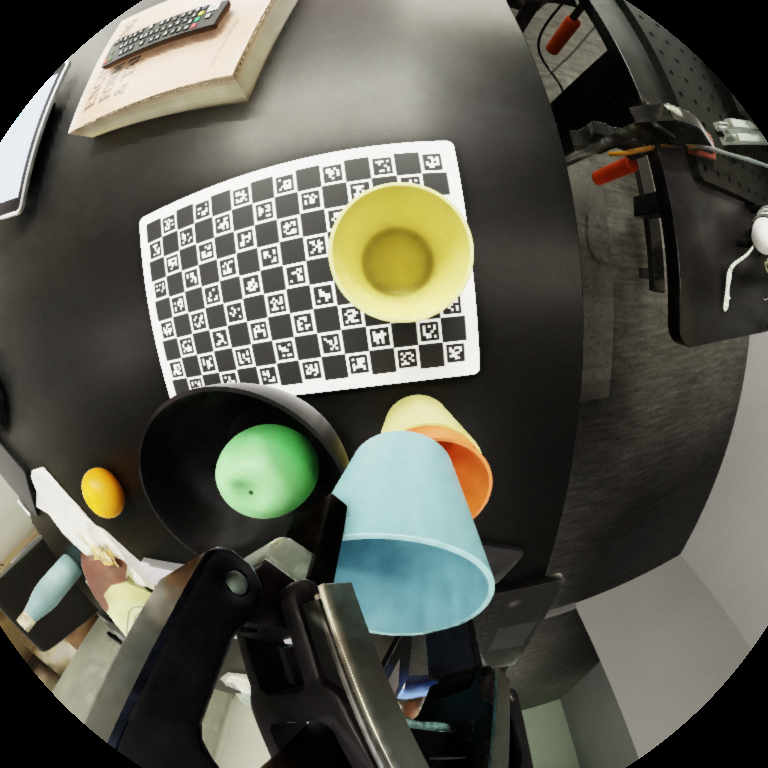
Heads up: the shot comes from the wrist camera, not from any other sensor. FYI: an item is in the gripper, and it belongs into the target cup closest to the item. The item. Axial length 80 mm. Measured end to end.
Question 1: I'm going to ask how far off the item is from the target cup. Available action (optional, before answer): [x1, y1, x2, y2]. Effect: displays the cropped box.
[250, 340, 570, 660]
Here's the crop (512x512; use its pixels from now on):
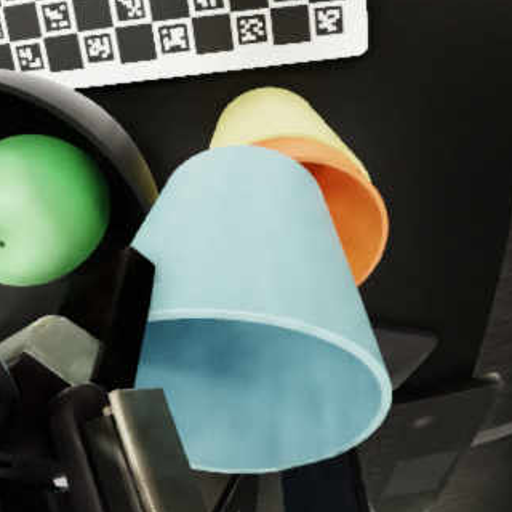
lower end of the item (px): [242, 212]
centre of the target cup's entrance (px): [290, 245]
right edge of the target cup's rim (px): [383, 229]
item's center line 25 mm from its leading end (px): [238, 260]
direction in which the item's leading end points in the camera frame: [0.10, -0.37, 0.93]
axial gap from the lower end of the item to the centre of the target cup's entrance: 5.0 mm
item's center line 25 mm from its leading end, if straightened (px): [245, 256]
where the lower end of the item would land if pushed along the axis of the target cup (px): [242, 205]
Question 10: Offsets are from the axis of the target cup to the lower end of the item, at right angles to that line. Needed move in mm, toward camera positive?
-21.7 mm
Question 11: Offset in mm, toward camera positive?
21.7 mm
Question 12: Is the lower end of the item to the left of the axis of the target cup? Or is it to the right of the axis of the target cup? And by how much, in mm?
15.6 mm left
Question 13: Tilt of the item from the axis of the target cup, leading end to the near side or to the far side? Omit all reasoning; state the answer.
near side
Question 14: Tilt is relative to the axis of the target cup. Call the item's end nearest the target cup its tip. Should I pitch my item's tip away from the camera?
Yes.
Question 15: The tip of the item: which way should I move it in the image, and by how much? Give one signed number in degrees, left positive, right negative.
6°
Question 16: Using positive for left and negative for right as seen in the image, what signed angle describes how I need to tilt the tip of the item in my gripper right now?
6°
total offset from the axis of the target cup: 26.7 mm
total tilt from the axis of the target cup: 6°
